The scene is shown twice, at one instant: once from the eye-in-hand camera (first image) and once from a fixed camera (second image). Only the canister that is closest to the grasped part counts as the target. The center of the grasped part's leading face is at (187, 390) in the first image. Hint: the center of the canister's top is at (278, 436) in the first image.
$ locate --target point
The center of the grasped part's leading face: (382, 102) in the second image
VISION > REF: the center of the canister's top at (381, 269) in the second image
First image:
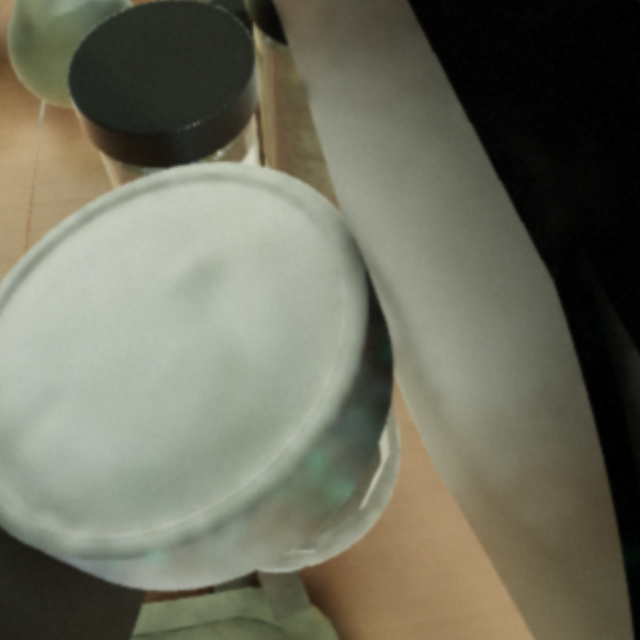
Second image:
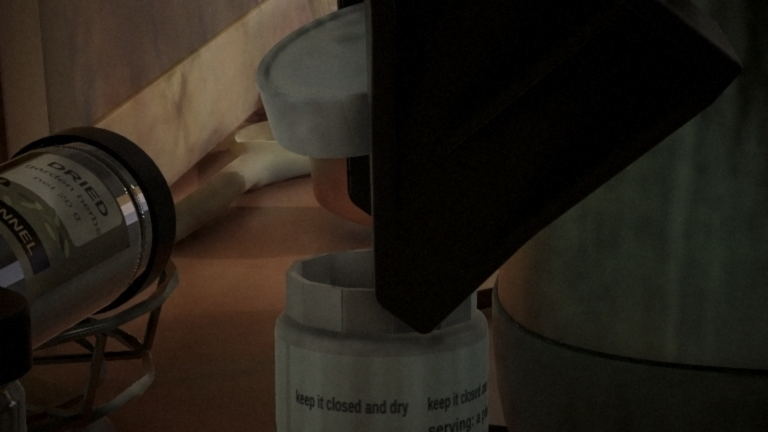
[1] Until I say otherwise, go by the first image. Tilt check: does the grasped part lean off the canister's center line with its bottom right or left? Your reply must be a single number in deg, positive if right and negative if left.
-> 16
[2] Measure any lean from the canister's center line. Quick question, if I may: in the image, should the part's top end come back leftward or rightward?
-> It should come back 16° rightward.
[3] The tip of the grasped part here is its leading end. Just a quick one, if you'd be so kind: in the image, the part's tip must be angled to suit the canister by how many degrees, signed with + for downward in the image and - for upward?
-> -13°
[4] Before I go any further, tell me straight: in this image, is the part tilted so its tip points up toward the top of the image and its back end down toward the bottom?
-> No
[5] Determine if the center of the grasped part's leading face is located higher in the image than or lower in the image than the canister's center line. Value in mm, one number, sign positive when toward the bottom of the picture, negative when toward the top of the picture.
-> 2
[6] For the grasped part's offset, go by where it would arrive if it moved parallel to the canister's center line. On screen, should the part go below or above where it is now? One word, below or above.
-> above
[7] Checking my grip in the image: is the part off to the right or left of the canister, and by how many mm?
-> Left, 9 mm
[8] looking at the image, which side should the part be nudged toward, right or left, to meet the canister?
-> right
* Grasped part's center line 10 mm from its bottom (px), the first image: (141, 339)
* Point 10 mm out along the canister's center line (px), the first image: (278, 420)
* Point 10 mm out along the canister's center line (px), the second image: (381, 216)
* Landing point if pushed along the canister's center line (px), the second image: (383, 280)
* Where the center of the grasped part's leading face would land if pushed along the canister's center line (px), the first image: (217, 451)
